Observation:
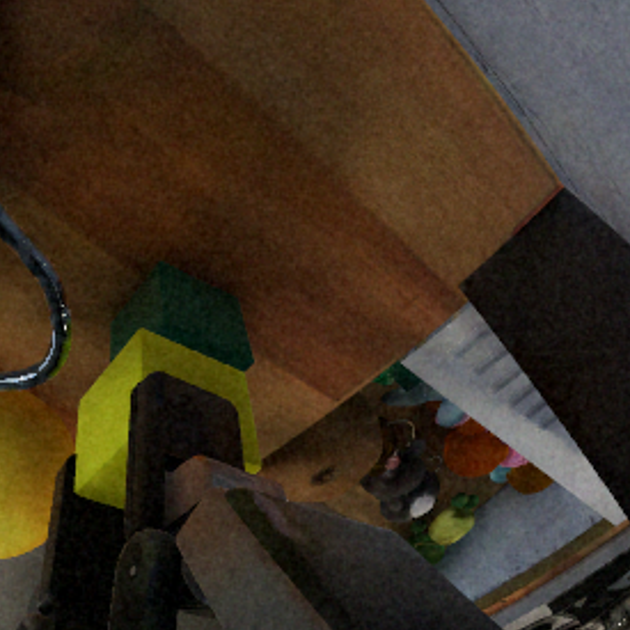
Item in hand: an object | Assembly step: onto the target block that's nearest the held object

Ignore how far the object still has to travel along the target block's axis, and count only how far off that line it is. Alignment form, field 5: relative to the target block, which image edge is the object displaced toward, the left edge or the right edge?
Left edge

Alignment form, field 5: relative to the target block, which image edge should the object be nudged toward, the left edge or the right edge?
Right edge

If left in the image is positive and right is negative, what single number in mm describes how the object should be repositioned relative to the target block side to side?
-6 mm

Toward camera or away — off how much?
14 mm toward the camera.

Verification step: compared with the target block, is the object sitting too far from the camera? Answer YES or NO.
NO

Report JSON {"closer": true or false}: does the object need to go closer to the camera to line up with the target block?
{"closer": false}
